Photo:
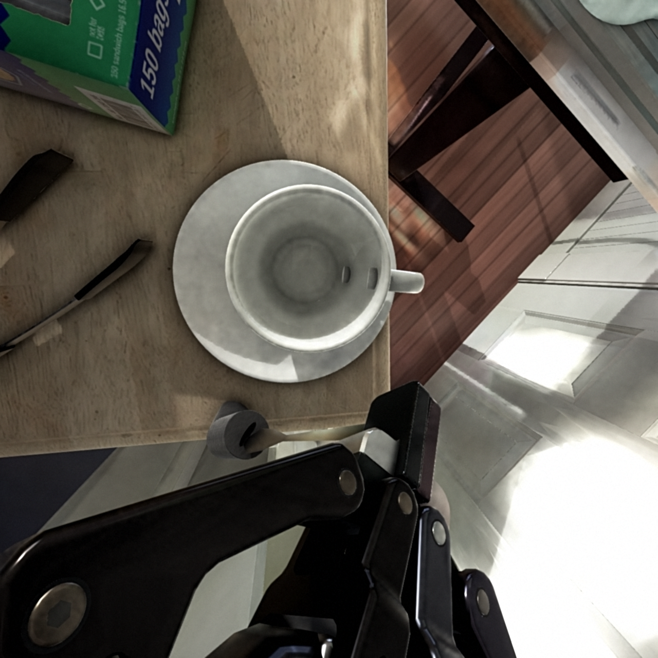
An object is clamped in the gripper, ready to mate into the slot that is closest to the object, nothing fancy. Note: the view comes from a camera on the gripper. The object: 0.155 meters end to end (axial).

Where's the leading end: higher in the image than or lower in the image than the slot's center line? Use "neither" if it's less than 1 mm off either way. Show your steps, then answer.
Leading end at (246, 441), slot at (247, 434)
Gap along the axis ≈ 4.8 mm
Pushed straight in, it lands at (244, 441)
Its miss has a component of 7.0 px toward the bottom of the picture
Scale that way ≈ 1.48 px/mm
Offset = 7.0 / 1.48 = 4.7 mm
Answer: lower
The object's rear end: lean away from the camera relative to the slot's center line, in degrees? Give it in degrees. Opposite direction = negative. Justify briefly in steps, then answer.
If it were straight, the object would be seen about 19° from end-on
It's seen about 19° from end-on
Its rear end leans 19 - 19 = 0°
Answer: 0
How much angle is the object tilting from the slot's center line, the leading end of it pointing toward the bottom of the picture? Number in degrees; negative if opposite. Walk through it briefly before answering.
Leading end at (246, 441)
50 mm back along its center line: (275, 438)
If it were straight, that would be at (276, 438)
The difference has a component of 0.8 px toward the bottom of the picture
At about 1.82 px/mm, that's 0.8 / 1.82 = 0.4 mm
Its rear end leans asin(0.4 / 50) = 0° that way
Answer: 0
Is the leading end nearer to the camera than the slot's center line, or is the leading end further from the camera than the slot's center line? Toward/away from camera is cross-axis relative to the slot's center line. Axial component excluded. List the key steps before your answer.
Leading end at (246, 441), slot at (247, 434)
Gap along the axis ≈ 4.8 mm
Pushed straight in, it lands at (244, 441)
Its miss has a component of 4.1 px nearer to the camera
Scale that way ≈ 1.38 px/mm
Offset = 4.1 / 1.38 = 3.0 mm
Answer: nearer
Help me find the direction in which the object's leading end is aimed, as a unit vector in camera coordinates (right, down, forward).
[-0.53, 0.29, 0.80]
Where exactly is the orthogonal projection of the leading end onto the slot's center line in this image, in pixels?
(250, 433)
